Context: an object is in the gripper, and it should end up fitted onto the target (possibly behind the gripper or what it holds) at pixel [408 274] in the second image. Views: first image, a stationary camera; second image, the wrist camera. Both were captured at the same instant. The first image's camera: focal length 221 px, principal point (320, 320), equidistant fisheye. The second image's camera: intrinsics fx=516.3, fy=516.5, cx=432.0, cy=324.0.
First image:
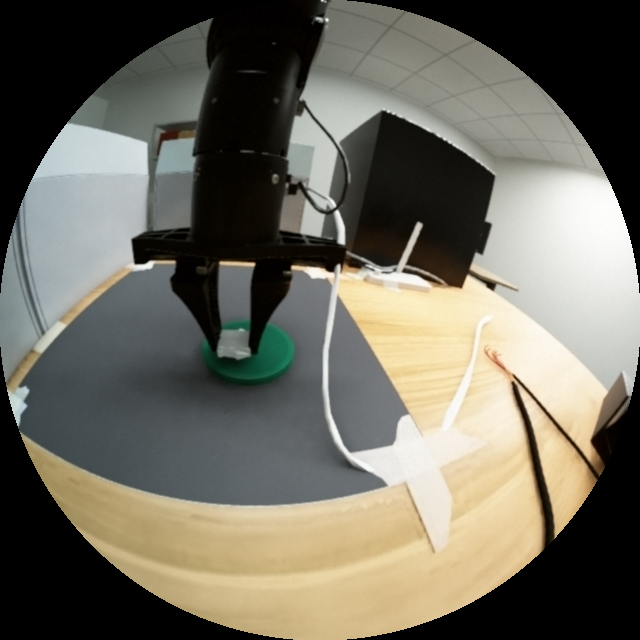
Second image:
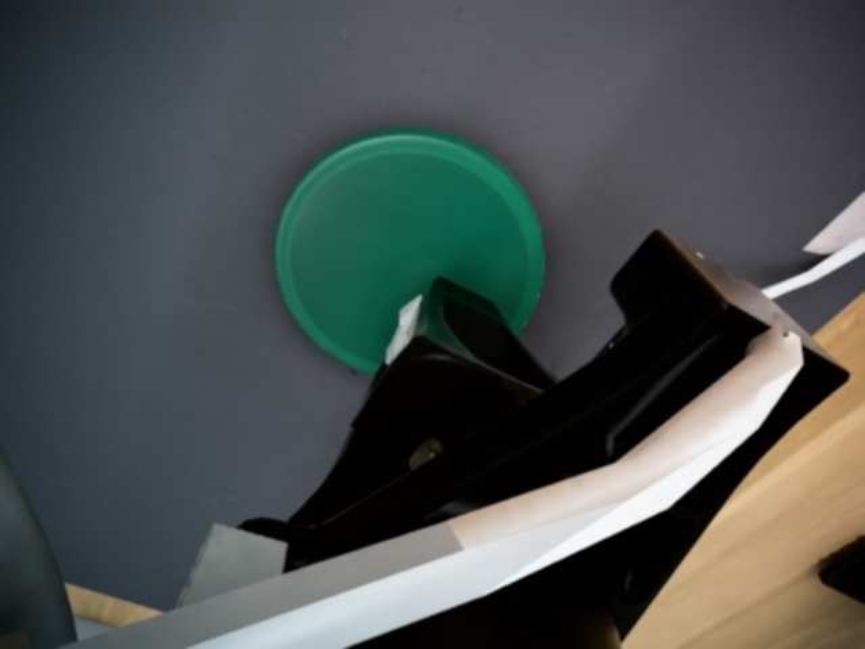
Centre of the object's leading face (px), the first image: (235, 346)
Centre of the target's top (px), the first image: (248, 344)
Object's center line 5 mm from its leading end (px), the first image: (235, 342)
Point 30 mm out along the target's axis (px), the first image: (248, 316)
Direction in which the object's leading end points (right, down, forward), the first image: [-0.19, 0.82, 0.54]
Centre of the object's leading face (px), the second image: (439, 335)
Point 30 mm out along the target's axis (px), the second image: (401, 323)
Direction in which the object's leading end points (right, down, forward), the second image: [-0.02, -0.55, 0.83]
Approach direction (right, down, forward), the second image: [0.03, -0.53, 0.85]
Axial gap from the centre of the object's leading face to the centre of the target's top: 10.4 mm
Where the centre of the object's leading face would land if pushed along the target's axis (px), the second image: (440, 318)
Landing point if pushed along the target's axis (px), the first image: (236, 356)
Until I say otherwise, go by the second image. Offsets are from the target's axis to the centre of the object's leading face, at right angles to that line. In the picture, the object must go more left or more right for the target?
More left
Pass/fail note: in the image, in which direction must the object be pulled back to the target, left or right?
Left
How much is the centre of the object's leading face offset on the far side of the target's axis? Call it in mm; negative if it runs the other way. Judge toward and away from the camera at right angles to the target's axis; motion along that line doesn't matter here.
+15.5
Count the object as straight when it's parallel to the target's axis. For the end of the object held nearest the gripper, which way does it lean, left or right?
right
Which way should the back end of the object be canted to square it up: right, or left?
It should be canted left.
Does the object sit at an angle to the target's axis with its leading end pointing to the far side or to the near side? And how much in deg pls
Near side, 2 deg
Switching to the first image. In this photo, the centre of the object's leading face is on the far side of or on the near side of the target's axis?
Near side
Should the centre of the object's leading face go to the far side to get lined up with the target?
Yes
